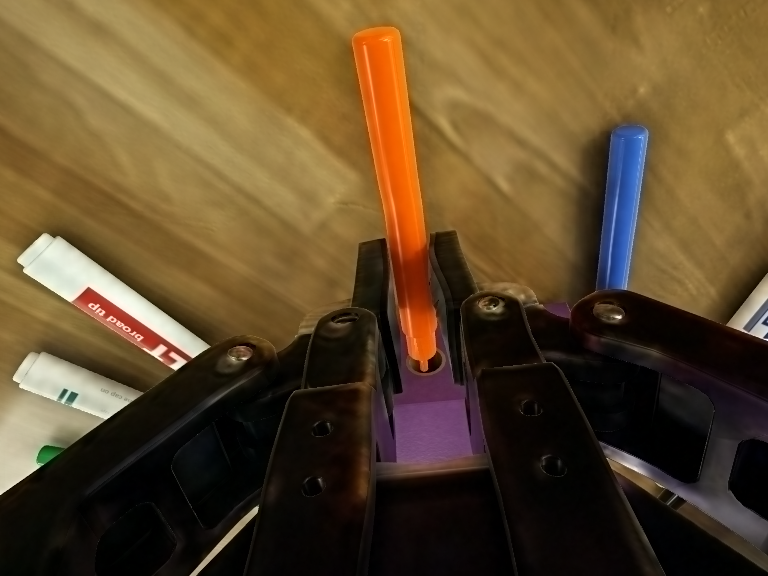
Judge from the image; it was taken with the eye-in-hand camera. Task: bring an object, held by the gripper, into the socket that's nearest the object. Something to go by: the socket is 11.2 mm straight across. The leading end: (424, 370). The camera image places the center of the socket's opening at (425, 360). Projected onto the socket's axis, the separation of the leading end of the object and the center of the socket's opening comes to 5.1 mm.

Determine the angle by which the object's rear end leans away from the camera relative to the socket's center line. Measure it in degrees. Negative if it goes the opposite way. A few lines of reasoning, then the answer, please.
If it were straight, the object would be seen about 42° from end-on
It's seen about 41° from end-on
Its rear end leans 42 - 41 = 1° towards the camera, so its leading end points away from the camera
Final answer: -1
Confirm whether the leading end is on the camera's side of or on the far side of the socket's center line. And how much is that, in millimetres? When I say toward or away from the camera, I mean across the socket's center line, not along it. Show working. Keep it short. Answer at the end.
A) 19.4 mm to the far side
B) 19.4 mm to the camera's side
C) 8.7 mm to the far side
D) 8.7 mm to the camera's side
Leading end at (424, 370), socket at (425, 360)
Gap along the axis ≈ 5.1 mm
Pushed straight in, it lands at (426, 380)
Its miss has a component of 20.0 px towards the camera
Scale that way ≈ 2.29 px/mm
Offset = 20.0 / 2.29 = 8.7 mm
Final answer: D
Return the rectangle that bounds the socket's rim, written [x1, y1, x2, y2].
[409, 348, 442, 373]
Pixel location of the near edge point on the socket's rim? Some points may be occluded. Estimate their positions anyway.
(427, 373)
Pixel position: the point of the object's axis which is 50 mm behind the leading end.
(405, 241)
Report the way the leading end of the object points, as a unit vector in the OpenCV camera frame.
[0.15, 0.76, 0.63]
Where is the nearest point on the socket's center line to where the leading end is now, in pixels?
(424, 350)
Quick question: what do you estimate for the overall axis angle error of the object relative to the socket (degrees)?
1°
